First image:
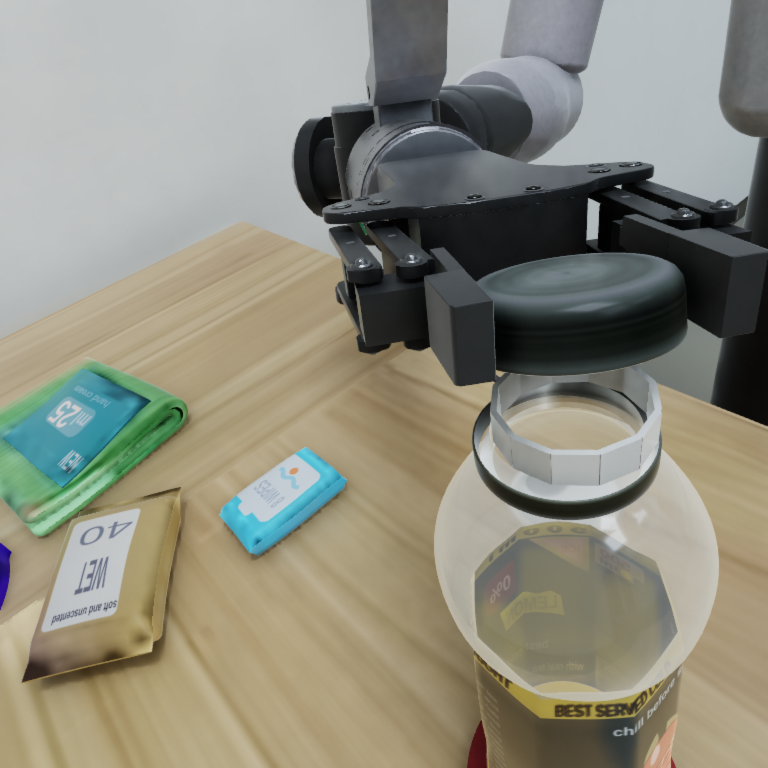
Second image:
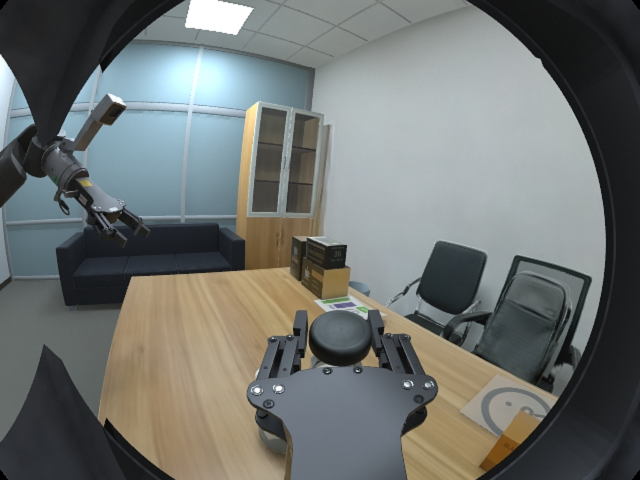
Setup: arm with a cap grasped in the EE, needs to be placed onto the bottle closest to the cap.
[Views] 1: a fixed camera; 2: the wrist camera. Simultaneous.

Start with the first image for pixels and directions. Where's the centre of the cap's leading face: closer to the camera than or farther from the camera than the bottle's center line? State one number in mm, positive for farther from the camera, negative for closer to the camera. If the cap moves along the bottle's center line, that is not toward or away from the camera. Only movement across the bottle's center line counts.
-0.6
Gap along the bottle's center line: 16.2 mm
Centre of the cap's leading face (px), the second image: [339, 342]

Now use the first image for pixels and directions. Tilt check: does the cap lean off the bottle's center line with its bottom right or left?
Right
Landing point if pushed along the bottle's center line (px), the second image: [337, 361]
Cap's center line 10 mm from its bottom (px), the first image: [567, 288]
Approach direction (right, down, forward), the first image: [0.19, 0.77, 0.61]
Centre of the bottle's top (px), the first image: [571, 397]
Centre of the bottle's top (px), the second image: [336, 361]

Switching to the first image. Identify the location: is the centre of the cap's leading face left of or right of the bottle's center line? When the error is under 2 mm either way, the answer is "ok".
ok

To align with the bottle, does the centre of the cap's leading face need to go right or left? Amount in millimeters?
Right, 0.1 mm
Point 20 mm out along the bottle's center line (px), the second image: [340, 337]
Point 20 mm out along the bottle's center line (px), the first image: [571, 319]

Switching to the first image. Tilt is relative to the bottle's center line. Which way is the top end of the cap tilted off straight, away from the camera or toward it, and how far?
Away from the camera, 16.5 degrees

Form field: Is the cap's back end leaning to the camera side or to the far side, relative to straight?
The back end leans 16.5° to the far side.
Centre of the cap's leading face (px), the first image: [570, 337]
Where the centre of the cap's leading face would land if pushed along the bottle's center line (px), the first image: [571, 398]
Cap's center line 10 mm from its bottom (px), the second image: [341, 332]

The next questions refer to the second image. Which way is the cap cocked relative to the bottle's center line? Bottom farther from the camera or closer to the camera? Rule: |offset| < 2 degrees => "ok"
Farther

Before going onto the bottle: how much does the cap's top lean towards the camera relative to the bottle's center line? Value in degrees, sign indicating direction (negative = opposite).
16.8
